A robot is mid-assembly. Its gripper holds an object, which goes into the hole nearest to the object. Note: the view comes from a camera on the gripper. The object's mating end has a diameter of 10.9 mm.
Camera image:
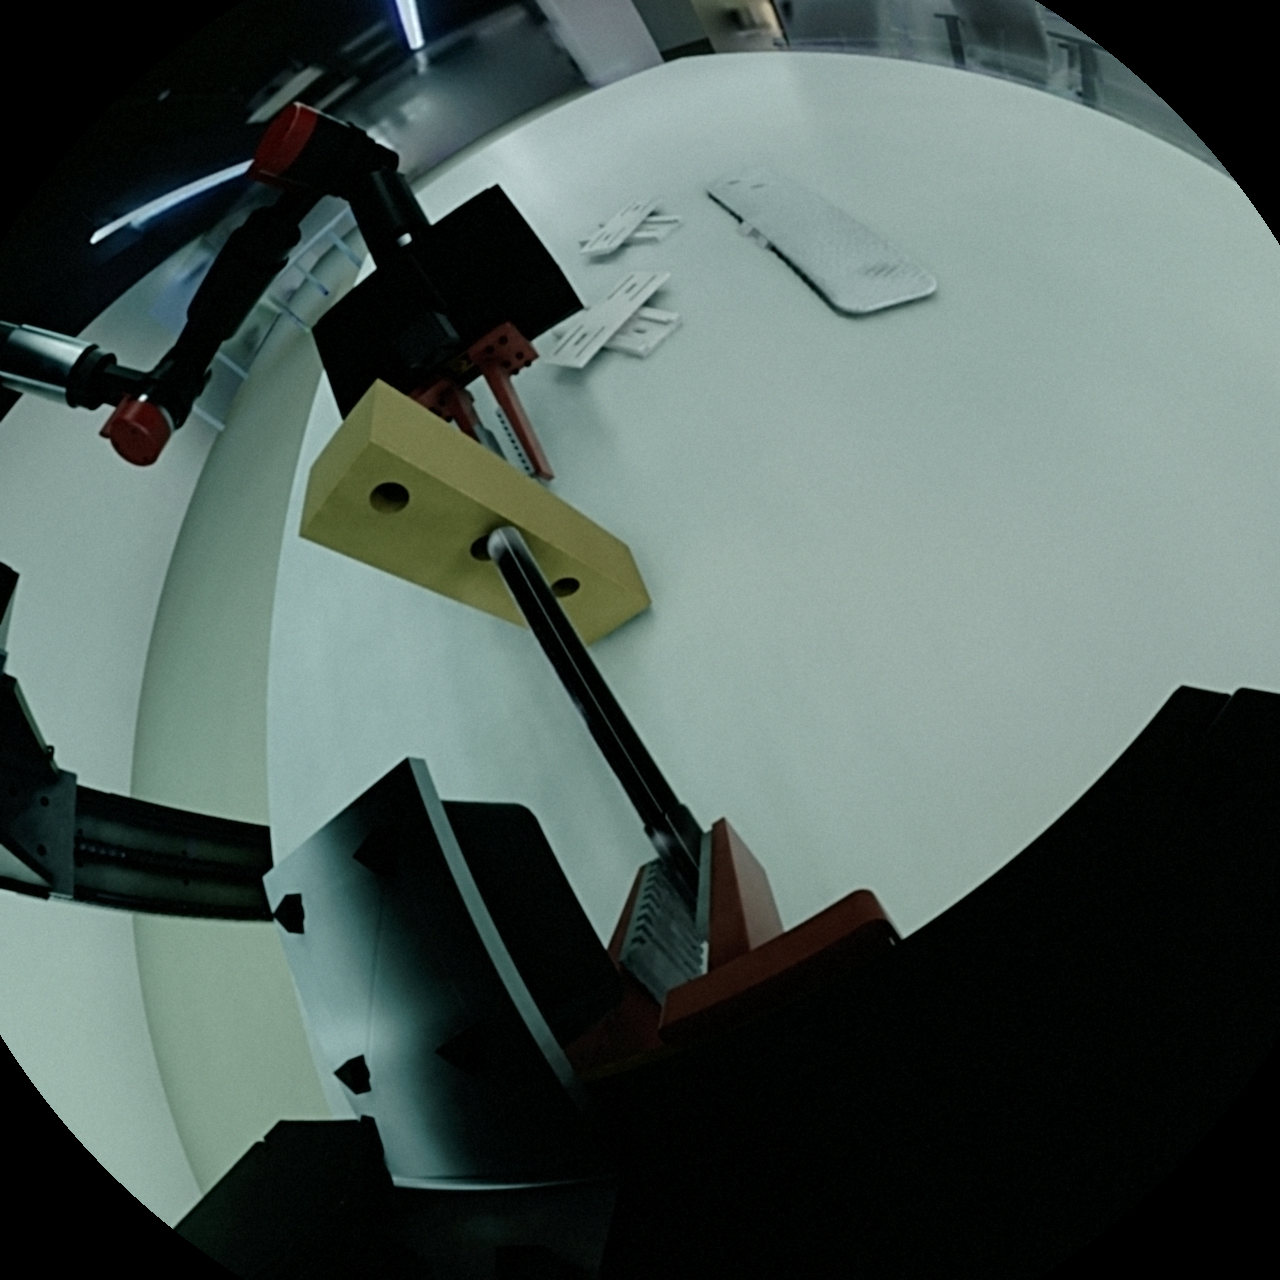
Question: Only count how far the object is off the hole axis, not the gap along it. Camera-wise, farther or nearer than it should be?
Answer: Nearer
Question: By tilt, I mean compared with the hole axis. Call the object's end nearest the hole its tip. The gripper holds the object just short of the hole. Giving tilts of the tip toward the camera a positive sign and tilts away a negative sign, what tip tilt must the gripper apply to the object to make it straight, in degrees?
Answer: -4°
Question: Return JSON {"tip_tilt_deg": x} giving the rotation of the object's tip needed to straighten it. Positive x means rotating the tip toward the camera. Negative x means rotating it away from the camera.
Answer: {"tip_tilt_deg": -4}
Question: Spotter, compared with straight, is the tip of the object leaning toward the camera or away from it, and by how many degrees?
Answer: Toward the camera, 4°
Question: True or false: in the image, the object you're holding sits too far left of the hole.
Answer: False
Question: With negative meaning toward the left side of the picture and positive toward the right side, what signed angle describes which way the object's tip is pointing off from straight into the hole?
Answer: -13°
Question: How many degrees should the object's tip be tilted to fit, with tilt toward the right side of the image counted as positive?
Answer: 13°
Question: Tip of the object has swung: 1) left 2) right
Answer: 1
